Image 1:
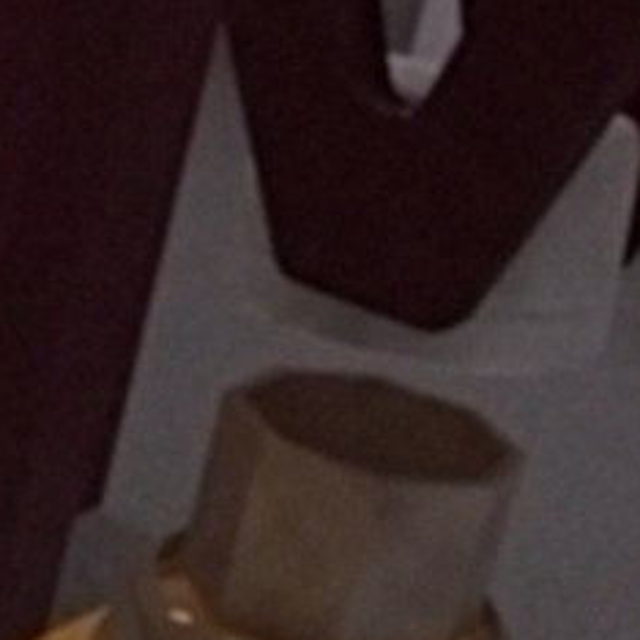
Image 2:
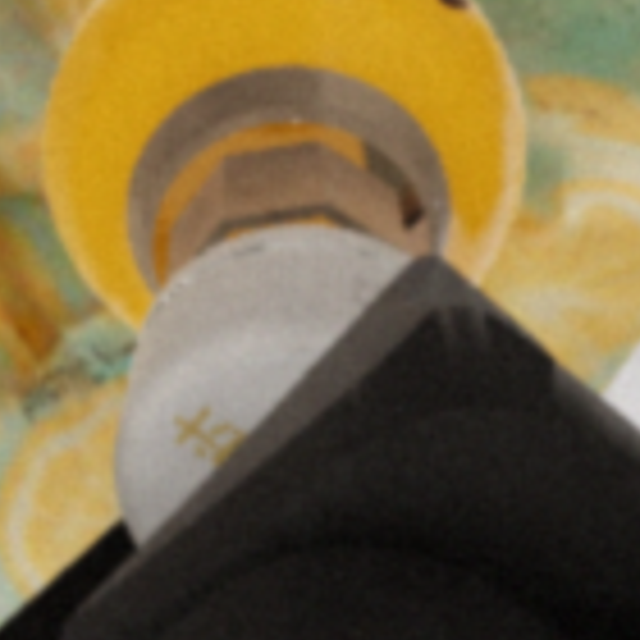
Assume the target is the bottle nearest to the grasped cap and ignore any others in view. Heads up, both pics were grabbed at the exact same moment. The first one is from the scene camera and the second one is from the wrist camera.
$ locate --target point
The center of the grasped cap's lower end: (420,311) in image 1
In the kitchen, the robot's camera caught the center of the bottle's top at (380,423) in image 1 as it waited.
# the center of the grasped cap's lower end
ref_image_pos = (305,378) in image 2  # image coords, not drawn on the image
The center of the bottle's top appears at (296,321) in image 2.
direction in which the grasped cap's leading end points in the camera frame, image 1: [-0.23, 0.95, 0.20]
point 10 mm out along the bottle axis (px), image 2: (300,373)
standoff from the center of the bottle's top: 10.5 mm
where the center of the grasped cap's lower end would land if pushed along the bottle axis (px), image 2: (301,323)
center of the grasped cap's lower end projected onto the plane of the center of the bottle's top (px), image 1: (387,426)
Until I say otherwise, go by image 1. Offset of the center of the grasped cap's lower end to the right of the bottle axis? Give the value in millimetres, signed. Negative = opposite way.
0.6
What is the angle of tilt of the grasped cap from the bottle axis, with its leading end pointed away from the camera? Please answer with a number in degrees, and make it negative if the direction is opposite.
-1
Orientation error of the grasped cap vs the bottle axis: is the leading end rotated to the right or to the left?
right
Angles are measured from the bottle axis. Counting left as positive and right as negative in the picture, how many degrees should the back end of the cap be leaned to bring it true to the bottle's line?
-4°
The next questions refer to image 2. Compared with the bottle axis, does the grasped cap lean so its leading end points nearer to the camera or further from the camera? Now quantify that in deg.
2 degrees further
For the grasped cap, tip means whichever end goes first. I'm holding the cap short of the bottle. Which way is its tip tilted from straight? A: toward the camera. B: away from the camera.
B
